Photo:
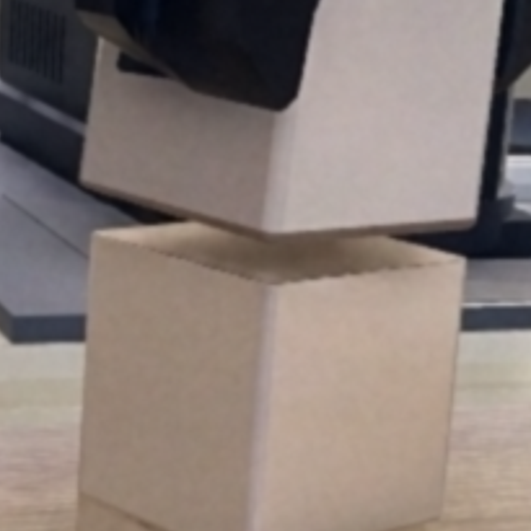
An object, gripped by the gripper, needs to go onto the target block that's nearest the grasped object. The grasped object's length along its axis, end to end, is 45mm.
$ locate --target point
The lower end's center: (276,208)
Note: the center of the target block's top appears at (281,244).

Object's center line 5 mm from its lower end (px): (281,161)
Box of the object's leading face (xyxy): [74, 176, 480, 248]
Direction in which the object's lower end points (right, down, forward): [-0.10, 0.96, 0.28]
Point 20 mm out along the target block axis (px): (294,58)
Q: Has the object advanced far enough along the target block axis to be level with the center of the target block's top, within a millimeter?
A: No
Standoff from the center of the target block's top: 0.0048 m
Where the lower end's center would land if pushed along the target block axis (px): (273,253)
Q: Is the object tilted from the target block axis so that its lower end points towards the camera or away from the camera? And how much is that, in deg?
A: 0°
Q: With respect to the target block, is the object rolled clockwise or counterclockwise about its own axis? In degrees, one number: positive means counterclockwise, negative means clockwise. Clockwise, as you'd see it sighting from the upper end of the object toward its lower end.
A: -1
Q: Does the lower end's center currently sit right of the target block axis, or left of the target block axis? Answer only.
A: Left
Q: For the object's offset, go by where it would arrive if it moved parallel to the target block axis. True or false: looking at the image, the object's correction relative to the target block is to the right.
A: True
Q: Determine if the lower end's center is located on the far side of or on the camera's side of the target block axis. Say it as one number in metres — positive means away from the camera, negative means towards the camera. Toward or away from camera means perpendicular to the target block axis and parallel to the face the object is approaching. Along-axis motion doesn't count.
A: -0.0054
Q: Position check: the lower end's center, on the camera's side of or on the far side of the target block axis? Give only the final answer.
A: Camera's side
